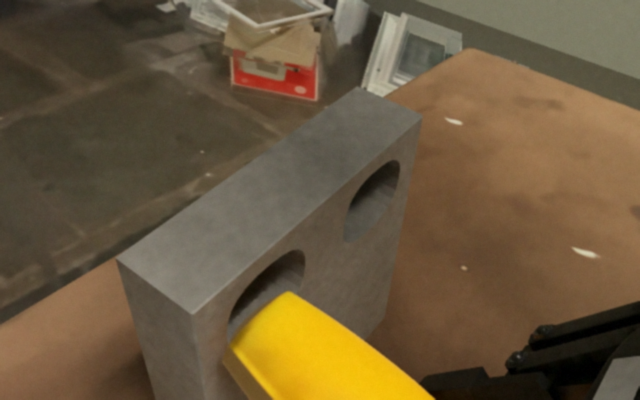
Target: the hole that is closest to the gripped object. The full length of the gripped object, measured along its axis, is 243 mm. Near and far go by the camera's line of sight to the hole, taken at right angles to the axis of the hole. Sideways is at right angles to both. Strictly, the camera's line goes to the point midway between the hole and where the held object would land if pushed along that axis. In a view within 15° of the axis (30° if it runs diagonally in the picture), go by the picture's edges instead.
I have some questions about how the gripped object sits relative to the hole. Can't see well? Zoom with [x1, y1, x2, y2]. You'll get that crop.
[130, 180, 350, 400]
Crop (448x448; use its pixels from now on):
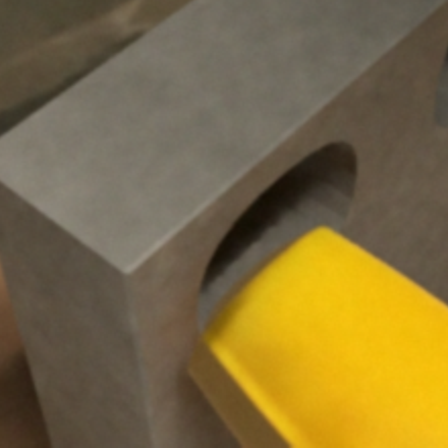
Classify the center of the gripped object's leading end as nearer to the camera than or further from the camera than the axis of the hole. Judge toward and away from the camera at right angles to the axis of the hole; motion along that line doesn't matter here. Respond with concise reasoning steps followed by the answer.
Leading end at [243, 284], hole at [281, 242]
Gap along the axis ≈ 2.6 mm
Pushed straight in, it lands at [228, 273]
Its miss has a component of 26.2 px nearer to the camera
Scale that way ≈ 3.21 px/mm
Offset = 26.2 / 3.21 = 8.2 mm
Answer: Nearer
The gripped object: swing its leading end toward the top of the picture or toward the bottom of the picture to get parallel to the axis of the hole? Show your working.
Leading end at [243, 284]
20 mm back along its center line: [359, 392]
If it were straight, that would be at [366, 371]
The difference has a component of 21.8 px toward the bottom of the picture
At about 8.46 px/mm, that's 21.8 / 8.46 = 2.6 mm
Its tail end leans asin(2.6 / 20) = 7° that way, so its leading end points toward the top of the picture
Answer: Down
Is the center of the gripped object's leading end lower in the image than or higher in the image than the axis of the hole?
Lower
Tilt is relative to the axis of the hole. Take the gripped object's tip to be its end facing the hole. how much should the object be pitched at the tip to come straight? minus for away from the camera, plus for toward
-11°
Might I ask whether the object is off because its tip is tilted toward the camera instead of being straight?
Yes
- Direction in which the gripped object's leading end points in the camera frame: [-0.75, -0.61, 0.28]
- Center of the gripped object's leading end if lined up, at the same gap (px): [296, 252]
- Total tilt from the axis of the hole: 13°
